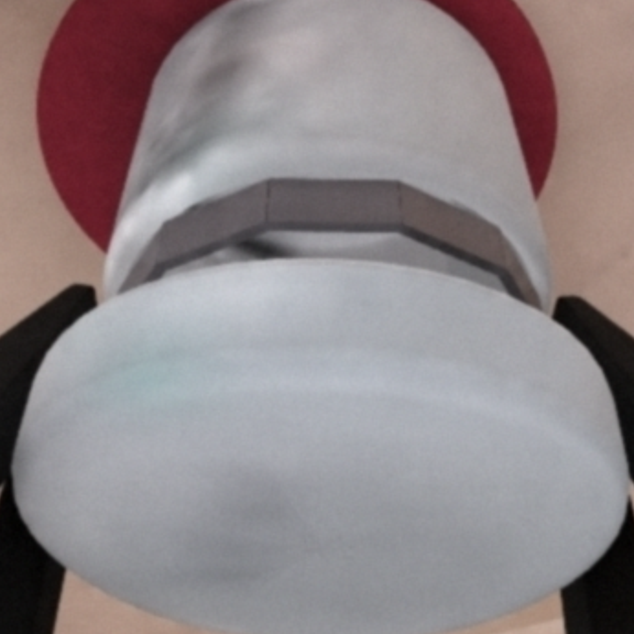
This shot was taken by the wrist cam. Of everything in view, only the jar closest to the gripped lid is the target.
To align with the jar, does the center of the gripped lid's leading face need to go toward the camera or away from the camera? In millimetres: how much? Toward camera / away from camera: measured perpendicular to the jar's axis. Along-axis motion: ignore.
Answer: away, 8.2 mm
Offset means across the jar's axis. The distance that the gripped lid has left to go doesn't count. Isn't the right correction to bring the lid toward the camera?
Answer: No
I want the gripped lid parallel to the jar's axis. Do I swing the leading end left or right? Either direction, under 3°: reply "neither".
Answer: neither
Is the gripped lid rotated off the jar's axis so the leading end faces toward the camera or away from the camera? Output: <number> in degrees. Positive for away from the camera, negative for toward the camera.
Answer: 0.0
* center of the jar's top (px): (329, 375)
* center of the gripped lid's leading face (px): (321, 457)
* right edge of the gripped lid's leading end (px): (606, 450)
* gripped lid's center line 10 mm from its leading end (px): (318, 541)
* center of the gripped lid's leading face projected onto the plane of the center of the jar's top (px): (321, 334)
